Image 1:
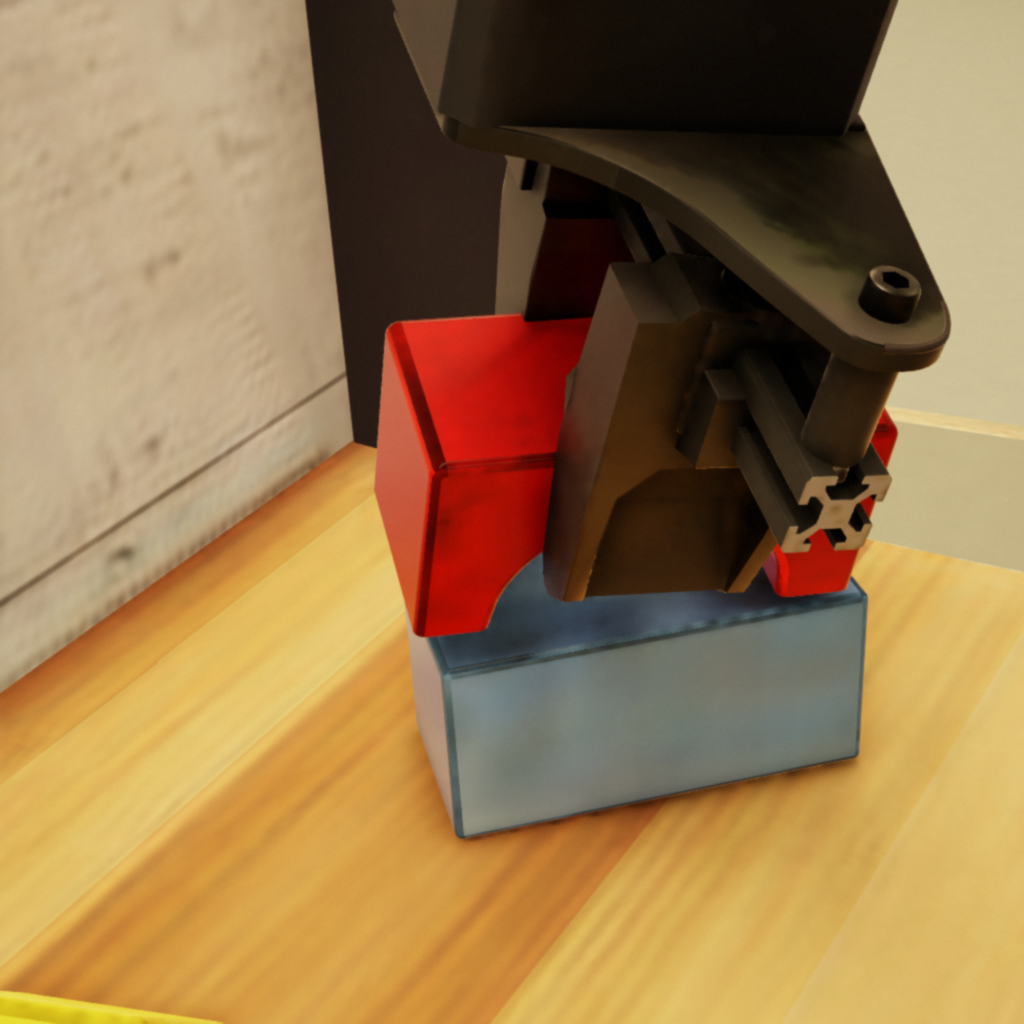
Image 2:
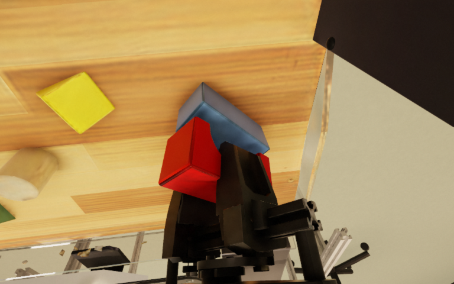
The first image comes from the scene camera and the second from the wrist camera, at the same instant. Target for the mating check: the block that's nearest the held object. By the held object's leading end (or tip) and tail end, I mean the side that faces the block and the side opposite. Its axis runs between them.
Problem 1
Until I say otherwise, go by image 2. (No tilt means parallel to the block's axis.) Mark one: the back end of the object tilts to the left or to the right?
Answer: left

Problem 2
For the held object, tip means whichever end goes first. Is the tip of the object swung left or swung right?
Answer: It's swung right.

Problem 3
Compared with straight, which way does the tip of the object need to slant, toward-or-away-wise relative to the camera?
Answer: Away from the camera

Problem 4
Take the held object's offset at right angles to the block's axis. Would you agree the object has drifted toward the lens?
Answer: Yes

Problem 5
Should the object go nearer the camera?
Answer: No

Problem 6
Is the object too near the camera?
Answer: Yes

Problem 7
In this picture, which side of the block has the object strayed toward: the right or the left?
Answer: It has strayed toward the left.

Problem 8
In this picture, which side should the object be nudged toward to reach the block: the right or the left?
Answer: It should be nudged toward the right.
